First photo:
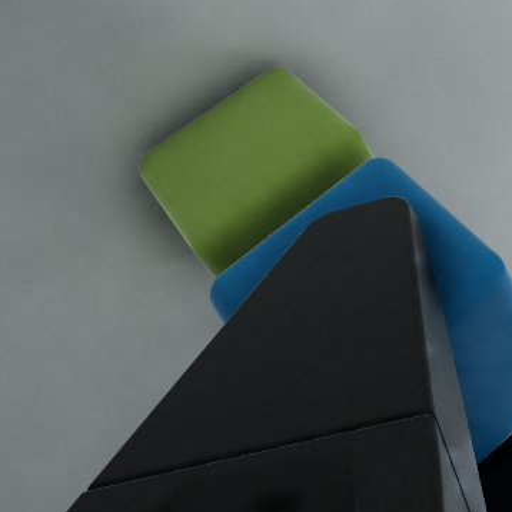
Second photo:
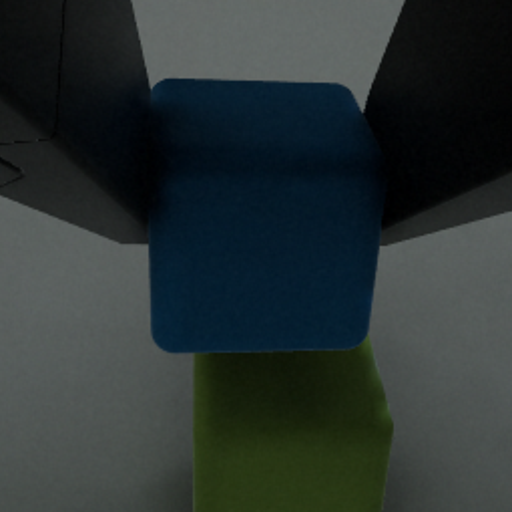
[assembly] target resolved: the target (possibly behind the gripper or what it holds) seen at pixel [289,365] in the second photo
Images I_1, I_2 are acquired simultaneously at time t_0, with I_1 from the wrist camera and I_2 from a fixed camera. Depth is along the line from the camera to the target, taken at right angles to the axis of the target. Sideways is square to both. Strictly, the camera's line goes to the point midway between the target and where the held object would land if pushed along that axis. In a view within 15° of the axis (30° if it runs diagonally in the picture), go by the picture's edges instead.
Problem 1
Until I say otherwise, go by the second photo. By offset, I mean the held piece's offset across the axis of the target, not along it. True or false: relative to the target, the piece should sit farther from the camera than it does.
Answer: True
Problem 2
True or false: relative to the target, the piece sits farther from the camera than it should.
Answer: False
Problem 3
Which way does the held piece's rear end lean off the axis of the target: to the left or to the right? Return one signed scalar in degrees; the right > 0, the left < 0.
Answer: 1
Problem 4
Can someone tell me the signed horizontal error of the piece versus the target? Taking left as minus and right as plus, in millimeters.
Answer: -5.3 mm
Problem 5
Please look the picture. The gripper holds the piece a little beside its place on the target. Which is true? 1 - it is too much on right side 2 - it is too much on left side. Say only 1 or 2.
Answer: 2
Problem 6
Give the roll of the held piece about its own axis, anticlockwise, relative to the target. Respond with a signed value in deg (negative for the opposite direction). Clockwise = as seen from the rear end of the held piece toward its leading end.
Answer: 2
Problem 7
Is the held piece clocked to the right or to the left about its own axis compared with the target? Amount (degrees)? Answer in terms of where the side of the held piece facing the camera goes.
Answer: 2 degrees right
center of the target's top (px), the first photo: [323, 252]
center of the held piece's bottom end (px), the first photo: [338, 275]
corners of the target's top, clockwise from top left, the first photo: [197, 250], [359, 132], [428, 253], [291, 360]
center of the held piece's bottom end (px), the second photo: [253, 302]
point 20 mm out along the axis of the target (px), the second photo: [297, 240]
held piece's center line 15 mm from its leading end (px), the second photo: [258, 200]
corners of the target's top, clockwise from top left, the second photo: [197, 317], [364, 316], [394, 421], [198, 425]
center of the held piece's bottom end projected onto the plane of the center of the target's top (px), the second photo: [251, 370]
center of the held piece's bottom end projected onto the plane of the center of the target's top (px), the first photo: [299, 231]
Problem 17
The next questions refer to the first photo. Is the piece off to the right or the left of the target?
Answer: It's off to the left.
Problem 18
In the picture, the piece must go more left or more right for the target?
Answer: More right
